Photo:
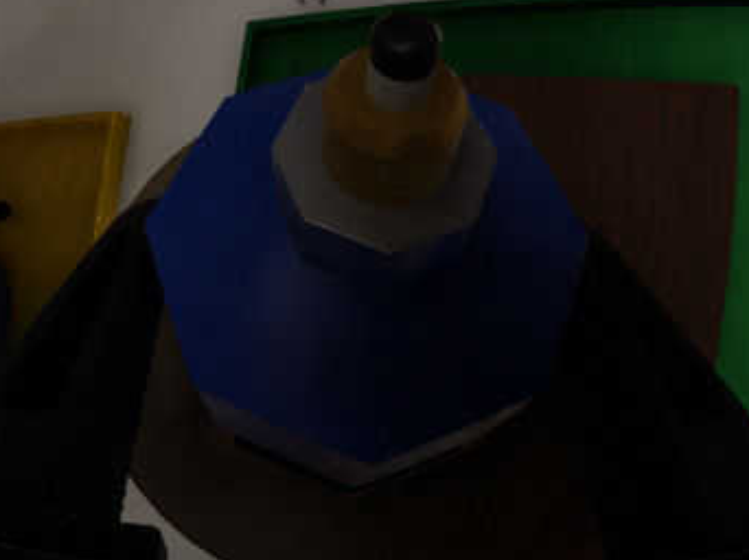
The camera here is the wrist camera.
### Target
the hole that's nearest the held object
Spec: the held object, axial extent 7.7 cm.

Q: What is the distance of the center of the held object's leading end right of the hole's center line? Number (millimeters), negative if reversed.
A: 0.0
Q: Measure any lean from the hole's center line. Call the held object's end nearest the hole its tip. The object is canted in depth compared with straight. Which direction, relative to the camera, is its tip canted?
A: Toward the camera
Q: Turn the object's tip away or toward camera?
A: away
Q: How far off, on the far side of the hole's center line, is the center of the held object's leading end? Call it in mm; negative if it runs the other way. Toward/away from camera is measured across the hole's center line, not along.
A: 0.7
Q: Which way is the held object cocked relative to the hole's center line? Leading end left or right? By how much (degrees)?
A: 0 degrees
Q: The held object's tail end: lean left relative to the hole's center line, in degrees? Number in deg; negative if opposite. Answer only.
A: 0
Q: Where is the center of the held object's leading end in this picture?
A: (356, 309)
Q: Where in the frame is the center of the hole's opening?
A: (355, 317)
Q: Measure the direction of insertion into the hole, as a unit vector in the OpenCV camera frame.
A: [0.00, 0.45, 0.89]
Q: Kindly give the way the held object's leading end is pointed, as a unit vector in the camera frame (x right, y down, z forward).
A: [-0.02, 0.51, 0.86]
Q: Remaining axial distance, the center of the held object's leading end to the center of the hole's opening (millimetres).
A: 3.7 mm
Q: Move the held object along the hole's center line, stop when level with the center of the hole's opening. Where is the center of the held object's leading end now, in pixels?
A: (356, 314)
